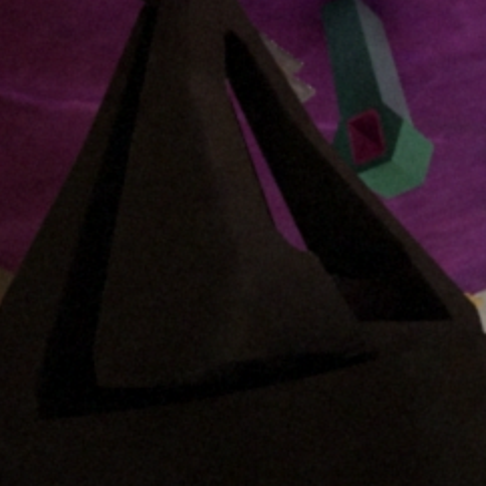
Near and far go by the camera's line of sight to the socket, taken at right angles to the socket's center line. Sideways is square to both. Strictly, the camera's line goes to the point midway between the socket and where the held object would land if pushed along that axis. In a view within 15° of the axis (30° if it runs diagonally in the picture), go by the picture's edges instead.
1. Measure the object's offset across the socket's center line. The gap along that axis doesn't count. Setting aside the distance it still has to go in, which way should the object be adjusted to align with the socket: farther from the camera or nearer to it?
Nearer
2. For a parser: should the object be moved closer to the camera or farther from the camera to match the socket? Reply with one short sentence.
It should be moved closer to the camera.
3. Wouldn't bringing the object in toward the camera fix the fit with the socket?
Yes
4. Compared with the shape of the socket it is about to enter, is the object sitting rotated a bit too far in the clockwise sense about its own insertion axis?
No
